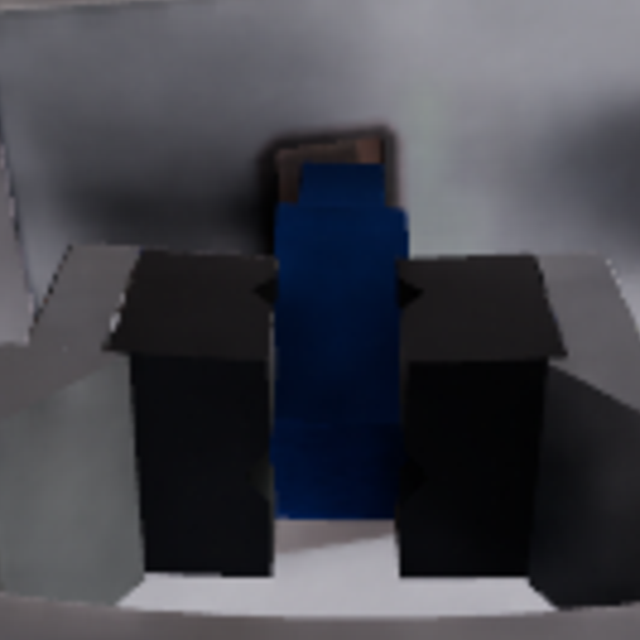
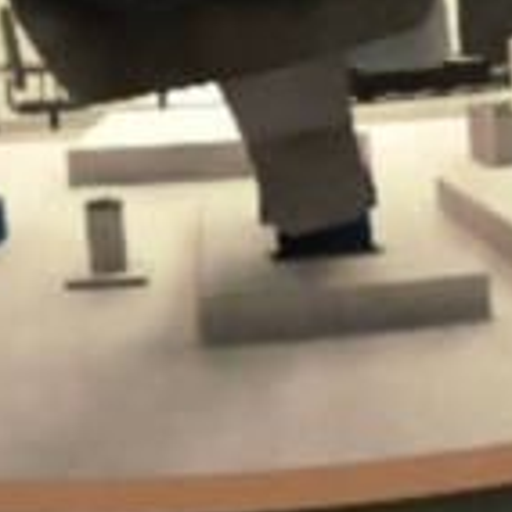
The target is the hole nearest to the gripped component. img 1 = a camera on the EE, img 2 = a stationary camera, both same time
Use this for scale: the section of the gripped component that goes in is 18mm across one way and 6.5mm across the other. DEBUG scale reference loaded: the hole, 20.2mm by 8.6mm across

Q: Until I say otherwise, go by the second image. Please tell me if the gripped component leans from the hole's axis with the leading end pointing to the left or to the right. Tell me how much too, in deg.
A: right, 2°
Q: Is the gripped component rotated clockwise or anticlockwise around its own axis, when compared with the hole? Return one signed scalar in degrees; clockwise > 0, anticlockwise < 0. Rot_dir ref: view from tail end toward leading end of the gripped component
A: 3
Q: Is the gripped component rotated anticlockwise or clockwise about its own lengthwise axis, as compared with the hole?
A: clockwise
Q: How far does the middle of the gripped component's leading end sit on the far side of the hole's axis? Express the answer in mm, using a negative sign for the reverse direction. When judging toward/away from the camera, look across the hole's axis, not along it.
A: 0.3
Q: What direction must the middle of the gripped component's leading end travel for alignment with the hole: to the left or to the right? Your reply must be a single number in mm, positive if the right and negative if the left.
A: 0.0
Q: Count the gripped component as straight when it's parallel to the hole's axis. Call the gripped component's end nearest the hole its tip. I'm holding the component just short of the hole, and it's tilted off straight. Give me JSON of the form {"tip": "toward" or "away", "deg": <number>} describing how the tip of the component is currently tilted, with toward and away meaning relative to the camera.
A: {"tip": "away", "deg": 11}
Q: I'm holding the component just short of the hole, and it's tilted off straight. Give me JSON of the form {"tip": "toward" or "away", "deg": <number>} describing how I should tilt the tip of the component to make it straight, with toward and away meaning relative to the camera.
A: {"tip": "toward", "deg": 11}
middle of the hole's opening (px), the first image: (335, 244)
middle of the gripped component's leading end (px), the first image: (341, 253)
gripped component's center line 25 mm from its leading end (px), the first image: (341, 463)
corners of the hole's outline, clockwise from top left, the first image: (275, 150), (383, 136), (389, 325), (291, 340)
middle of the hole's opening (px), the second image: (325, 252)
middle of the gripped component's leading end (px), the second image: (325, 246)
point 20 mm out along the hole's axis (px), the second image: (319, 150)
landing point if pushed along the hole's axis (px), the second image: (325, 252)
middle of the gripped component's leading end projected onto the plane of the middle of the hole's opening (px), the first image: (339, 244)
